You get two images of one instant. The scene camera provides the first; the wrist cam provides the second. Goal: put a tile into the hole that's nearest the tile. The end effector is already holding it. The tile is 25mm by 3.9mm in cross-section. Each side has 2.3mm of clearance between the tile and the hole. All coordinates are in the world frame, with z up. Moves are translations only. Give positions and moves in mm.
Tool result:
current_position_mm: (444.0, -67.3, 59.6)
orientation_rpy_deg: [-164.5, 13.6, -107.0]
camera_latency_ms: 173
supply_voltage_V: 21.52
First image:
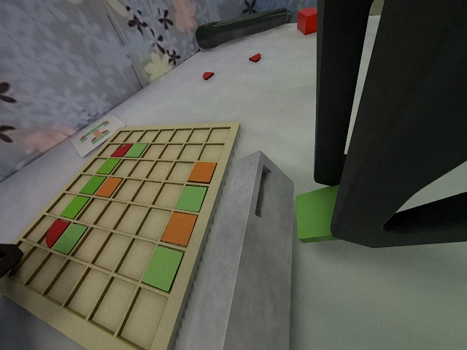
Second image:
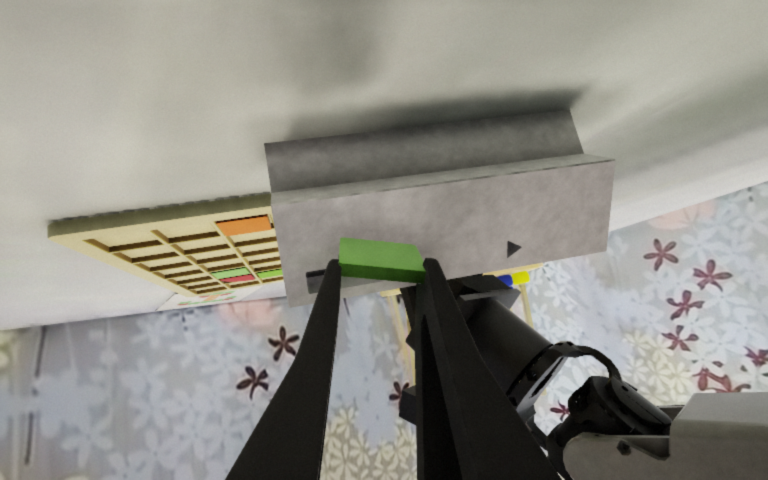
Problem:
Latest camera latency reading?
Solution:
173 ms
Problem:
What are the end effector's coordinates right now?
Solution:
(444.0, -67.3, 59.6)
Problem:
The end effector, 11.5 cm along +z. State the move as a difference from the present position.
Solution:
(0.0, 0.0, 115.0)
